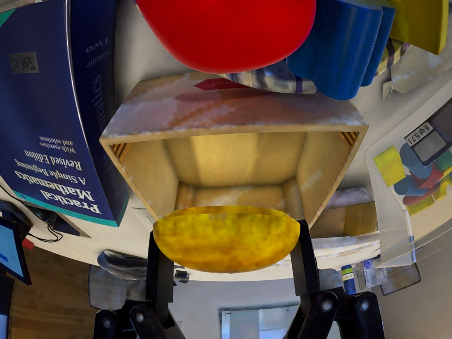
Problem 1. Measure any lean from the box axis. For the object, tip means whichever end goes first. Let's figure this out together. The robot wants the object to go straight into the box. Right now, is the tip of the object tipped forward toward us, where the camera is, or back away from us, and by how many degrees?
Forward toward us, 11.0 degrees.
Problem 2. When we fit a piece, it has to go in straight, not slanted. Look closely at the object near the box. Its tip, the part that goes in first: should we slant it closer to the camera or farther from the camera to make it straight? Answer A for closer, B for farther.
B
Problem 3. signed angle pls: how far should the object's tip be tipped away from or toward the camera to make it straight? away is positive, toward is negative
+11.0°
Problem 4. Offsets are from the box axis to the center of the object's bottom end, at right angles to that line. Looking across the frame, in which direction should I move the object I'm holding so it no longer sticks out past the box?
To the right.
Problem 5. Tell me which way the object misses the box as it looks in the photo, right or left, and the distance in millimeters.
Left, 6 millimeters
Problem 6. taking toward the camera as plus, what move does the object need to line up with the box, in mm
-24 mm
